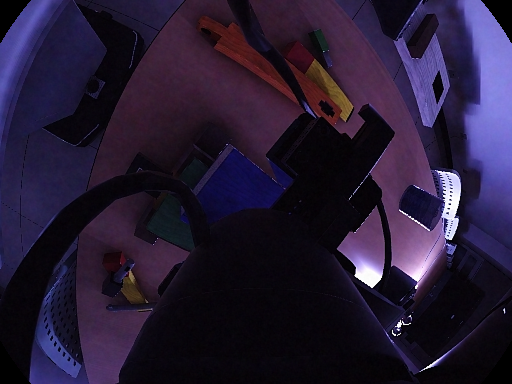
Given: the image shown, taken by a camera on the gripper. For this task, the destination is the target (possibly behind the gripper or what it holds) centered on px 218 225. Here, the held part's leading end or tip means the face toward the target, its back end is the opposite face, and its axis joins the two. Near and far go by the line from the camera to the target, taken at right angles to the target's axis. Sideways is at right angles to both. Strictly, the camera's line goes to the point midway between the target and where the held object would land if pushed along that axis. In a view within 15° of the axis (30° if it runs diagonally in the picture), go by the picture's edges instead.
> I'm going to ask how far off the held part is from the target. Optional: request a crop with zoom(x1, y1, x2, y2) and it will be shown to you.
zoom(80, 0, 390, 310)
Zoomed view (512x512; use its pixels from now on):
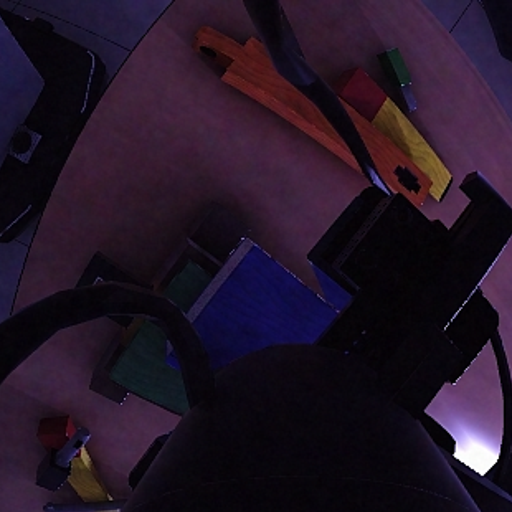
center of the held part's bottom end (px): (282, 344)
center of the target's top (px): (229, 372)
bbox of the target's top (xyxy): [107, 260, 335, 447]
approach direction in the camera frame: [-0.36, -0.40, 0.84]
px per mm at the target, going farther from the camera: 1.4
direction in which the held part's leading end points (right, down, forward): [-0.32, -0.41, 0.86]
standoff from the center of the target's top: 12.3 mm
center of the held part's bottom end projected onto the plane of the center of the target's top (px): (275, 334)
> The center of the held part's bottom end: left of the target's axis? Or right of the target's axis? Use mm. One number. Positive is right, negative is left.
33.1
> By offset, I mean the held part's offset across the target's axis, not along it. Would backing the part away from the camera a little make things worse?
No
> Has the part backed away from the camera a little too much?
No
